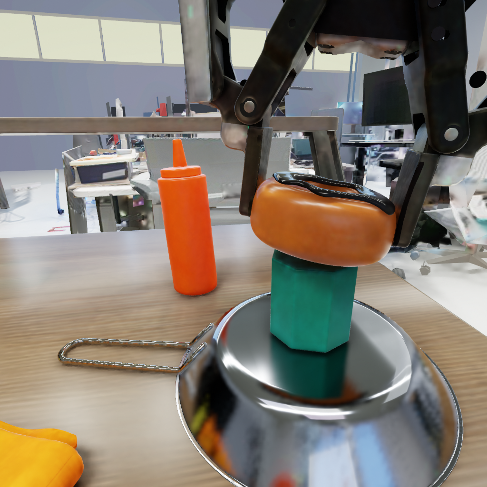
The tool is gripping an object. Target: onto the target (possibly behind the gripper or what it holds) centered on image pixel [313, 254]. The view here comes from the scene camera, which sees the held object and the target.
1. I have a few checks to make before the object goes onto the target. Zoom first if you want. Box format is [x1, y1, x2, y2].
[180, 120, 380, 320]
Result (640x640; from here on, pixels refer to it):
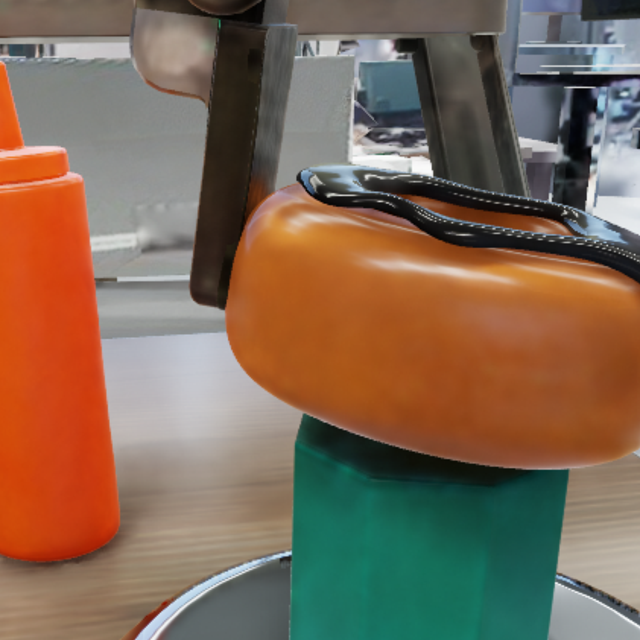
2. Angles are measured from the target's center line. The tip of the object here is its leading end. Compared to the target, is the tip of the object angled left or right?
Left.
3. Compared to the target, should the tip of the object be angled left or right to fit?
Right.
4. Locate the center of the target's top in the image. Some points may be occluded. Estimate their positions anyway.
(427, 429)
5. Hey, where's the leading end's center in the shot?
(431, 394)
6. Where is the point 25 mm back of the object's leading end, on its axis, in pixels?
(471, 222)
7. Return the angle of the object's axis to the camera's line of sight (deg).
71 degrees
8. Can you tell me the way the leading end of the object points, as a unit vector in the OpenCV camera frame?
[-0.13, 0.92, 0.36]
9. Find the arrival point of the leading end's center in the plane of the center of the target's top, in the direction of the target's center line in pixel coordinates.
(429, 428)
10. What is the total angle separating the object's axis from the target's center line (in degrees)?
8 degrees
